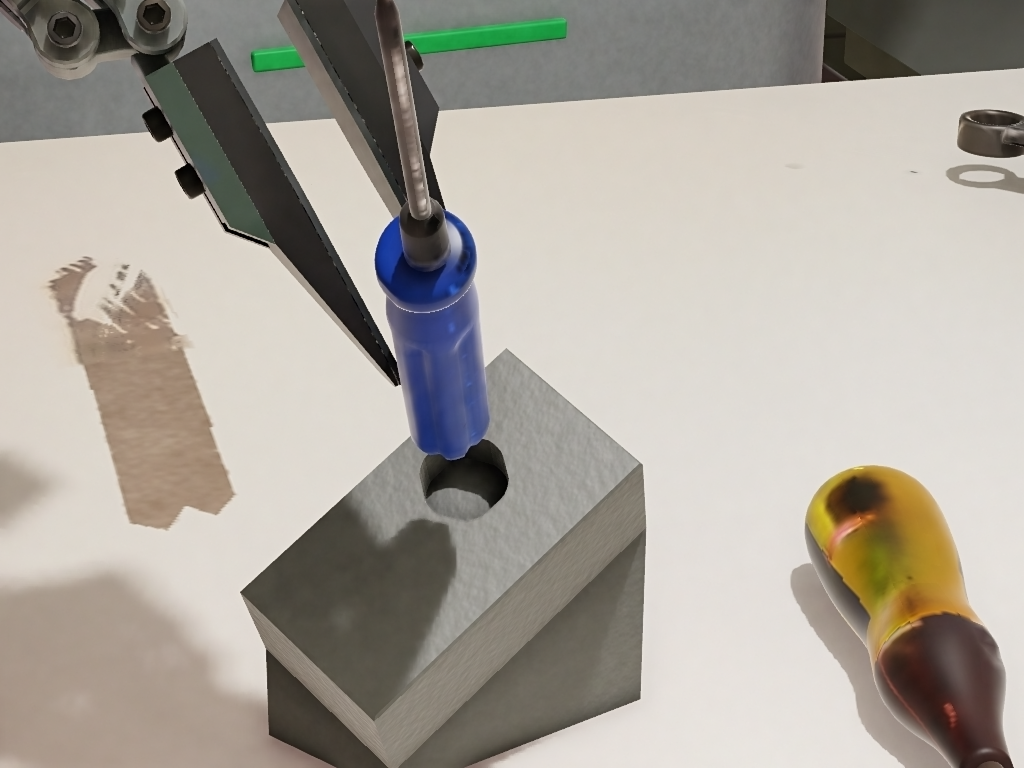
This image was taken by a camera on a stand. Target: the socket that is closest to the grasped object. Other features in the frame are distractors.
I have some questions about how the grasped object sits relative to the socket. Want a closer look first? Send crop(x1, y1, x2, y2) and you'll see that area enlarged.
crop(280, 210, 600, 530)
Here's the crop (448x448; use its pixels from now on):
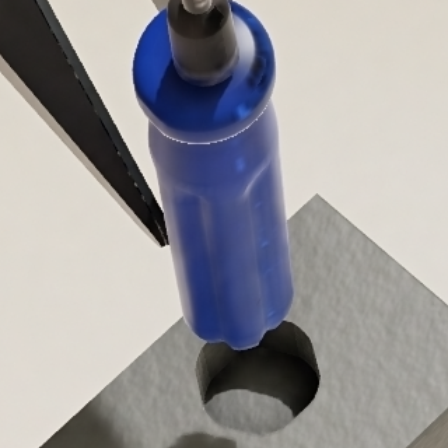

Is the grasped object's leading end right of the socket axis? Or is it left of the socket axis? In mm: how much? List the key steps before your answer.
Leading end at (238, 309), socket at (257, 373)
Gap along the axis ≈ 19.6 mm
Pushed straight in, it lands at (253, 378)
Its miss has a component of 4.7 px left
Scale that way ≈ 8.01 px/mm
Offset = 4.7 / 8.01 = 0.6 mm
So: 0.6 mm left

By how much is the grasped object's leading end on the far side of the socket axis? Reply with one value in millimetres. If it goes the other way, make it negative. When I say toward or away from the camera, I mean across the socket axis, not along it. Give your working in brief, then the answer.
Leading end at (238, 309), socket at (257, 373)
Gap along the axis ≈ 19.6 mm
Pushed straight in, it lands at (253, 378)
Its miss has a component of 4.1 px closer to the camera
Scale that way ≈ 7.23 px/mm
Offset = 4.1 / 7.23 = 0.6 mm
So: -0.6

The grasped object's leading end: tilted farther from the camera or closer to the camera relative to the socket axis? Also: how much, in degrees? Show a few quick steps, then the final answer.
Leading end at (238, 309)
50 mm back along its center line: (210, 124)
If it were straight, that would be at (193, 103)
The difference has a component of 24.1 px closer to the camera
At about 8.16 px/mm, that's 24.1 / 8.16 = 3.0 mm
Its back end leans asin(3.0 / 50) = 3° that way, so its leading end points farther from the camera
So: 3 deg farther

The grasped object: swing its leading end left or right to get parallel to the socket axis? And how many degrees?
1 deg right
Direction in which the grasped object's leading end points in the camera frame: [0.04, 0.41, 0.91]
